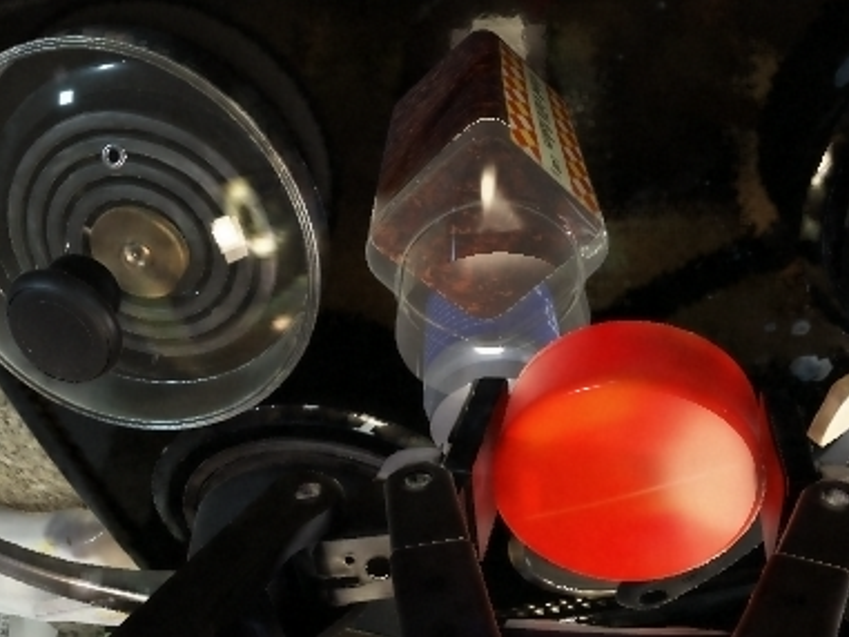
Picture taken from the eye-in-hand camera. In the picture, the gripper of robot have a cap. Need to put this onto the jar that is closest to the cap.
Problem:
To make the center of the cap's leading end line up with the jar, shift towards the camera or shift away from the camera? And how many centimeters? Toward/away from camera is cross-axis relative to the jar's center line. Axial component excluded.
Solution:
Towards, 0.27 cm

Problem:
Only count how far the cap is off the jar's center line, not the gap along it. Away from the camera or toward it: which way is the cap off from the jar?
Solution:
away

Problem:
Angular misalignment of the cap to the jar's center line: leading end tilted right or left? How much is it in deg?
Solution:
Right, 13°

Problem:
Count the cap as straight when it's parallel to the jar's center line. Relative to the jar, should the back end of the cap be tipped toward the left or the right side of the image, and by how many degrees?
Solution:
Toward the right side, 13 degrees

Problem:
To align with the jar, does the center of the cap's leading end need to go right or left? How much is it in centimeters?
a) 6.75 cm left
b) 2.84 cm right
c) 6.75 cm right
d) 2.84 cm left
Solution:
d

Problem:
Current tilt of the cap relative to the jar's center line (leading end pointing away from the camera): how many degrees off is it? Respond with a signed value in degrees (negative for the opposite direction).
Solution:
14
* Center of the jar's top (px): (493, 333)
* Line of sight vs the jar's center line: 41°
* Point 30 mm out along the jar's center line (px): (502, 421)
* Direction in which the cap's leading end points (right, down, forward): [0.06, -0.47, 0.88]

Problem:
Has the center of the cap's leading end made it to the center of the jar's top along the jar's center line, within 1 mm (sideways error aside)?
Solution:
No
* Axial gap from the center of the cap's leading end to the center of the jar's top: 3.66 cm
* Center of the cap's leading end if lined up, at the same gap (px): (505, 443)
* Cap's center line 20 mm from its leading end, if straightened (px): (652, 499)
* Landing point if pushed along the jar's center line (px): (603, 321)
